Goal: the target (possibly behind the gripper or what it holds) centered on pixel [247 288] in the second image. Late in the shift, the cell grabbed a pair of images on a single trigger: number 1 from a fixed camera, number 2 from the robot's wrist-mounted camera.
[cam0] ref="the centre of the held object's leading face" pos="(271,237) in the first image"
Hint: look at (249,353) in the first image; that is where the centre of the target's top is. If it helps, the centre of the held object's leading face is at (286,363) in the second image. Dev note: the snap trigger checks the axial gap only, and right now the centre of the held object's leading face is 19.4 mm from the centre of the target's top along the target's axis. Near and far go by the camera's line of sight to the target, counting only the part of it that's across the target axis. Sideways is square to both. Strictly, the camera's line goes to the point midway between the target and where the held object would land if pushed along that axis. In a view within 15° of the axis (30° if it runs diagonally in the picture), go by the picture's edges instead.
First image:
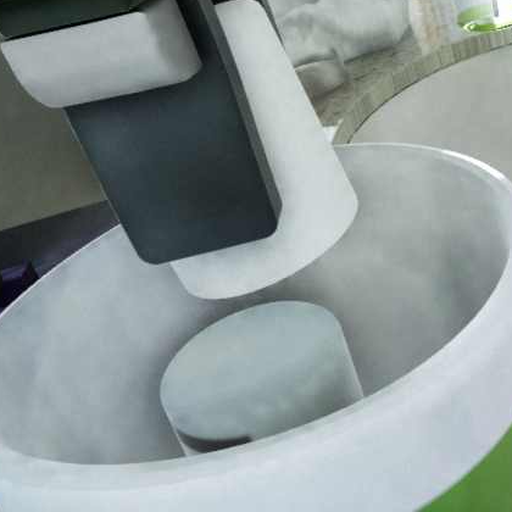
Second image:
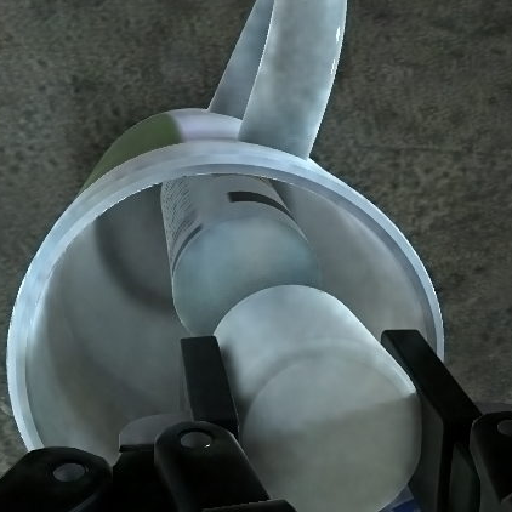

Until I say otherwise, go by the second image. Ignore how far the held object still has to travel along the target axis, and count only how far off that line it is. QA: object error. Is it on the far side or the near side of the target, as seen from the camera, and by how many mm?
Far side, 10.9 mm

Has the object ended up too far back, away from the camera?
Yes

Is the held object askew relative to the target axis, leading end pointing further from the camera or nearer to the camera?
further

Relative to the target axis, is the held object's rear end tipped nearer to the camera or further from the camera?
nearer

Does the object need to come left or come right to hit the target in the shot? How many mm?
Left, 2.6 mm

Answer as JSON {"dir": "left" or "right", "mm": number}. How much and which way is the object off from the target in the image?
{"dir": "right", "mm": 2.6}
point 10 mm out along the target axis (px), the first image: (231,310)
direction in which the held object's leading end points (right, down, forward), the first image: [0.36, 0.85, 0.40]
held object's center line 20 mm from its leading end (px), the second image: (304,396)
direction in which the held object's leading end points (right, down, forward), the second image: [-0.02, -0.15, 0.99]
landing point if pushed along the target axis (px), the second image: (272,325)
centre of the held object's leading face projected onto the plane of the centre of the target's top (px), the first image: (301,323)
